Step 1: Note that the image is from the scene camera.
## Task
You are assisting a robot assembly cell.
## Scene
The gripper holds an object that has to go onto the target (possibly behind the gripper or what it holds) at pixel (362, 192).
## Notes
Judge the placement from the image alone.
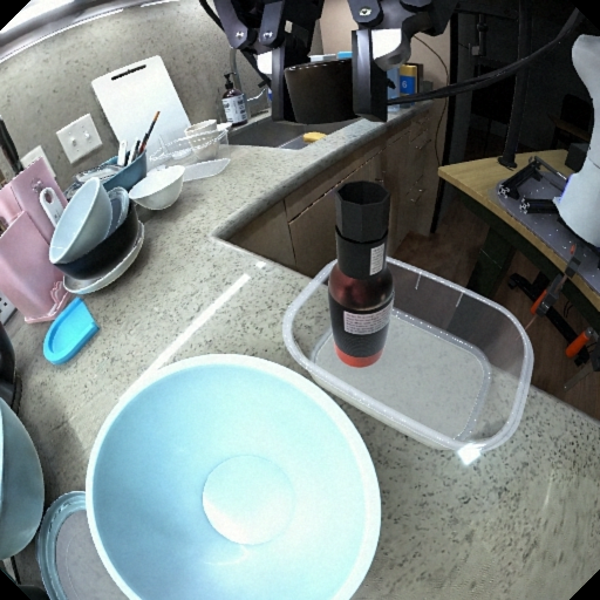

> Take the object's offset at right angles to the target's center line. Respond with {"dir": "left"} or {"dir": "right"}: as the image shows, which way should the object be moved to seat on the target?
{"dir": "right"}

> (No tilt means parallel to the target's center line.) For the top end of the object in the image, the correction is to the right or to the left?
right

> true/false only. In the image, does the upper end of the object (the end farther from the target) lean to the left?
true

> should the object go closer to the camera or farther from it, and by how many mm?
closer to the camera, 2.1 mm
